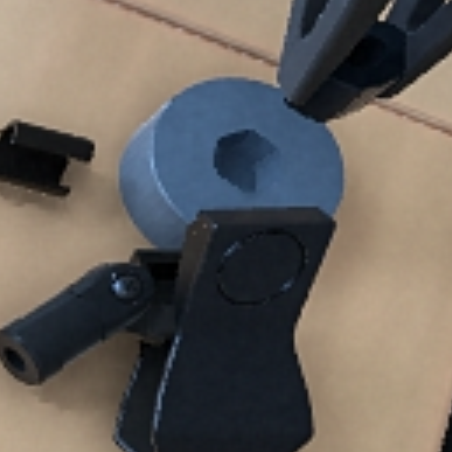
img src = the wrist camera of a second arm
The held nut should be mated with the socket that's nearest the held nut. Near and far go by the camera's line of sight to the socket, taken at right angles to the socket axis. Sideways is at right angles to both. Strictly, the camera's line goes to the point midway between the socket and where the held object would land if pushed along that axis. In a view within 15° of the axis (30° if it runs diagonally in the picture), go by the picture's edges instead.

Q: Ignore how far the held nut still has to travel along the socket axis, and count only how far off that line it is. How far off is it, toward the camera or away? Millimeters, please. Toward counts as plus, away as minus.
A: +3.0 mm
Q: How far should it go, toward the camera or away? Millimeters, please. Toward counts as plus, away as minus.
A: -3.0 mm
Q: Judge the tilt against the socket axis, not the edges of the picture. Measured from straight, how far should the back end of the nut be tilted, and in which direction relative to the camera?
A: 13.2°, away from the camera
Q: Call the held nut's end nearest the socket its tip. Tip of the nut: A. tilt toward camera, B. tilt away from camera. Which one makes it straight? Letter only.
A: A
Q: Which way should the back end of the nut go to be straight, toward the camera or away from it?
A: Away from the camera, by 13.2°.
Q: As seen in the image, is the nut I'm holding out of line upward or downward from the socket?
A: upward
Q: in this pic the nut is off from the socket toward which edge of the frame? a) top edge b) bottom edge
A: a
